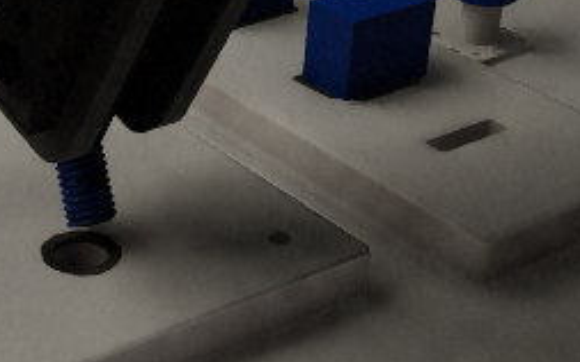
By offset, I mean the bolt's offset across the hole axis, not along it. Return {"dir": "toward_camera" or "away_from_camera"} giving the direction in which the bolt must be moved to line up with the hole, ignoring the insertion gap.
{"dir": "toward_camera"}
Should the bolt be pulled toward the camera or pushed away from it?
pulled
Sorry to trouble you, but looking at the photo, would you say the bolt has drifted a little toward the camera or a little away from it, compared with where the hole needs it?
away
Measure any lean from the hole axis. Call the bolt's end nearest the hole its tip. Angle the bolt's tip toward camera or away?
away
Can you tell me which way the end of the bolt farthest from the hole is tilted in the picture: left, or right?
Left
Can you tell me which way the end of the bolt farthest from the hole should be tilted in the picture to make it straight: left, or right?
Right
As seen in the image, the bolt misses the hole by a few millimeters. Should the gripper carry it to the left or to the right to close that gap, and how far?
To the left, 1.6 mm
